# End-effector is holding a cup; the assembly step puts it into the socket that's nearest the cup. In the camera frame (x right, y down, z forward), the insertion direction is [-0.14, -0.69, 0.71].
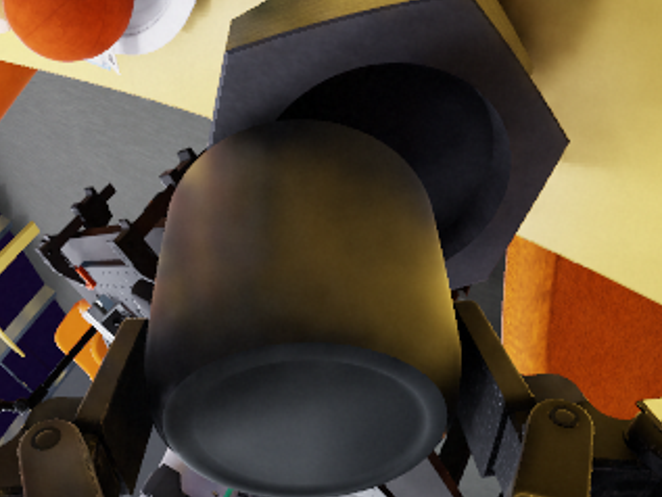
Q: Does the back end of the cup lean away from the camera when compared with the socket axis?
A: No
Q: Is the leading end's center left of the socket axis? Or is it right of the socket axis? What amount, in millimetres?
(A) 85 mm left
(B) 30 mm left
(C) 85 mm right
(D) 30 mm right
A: B
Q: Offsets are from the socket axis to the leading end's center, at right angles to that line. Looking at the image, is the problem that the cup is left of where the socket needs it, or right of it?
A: It's left of it.
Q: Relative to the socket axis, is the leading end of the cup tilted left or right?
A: Right
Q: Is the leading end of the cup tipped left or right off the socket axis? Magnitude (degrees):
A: Right, 2°
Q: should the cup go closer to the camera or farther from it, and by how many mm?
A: closer to the camera, 6 mm
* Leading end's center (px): (301, 244)
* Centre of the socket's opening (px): (388, 188)
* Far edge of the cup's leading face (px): (332, 336)
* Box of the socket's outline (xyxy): [252, 62, 510, 282]
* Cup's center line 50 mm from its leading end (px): (306, 371)
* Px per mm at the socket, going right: 3.3
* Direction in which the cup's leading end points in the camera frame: [-0.08, -0.62, 0.78]
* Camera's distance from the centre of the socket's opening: 14.8 cm
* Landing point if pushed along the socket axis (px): (298, 227)
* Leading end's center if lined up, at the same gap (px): (394, 203)
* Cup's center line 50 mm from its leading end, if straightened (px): (322, 384)
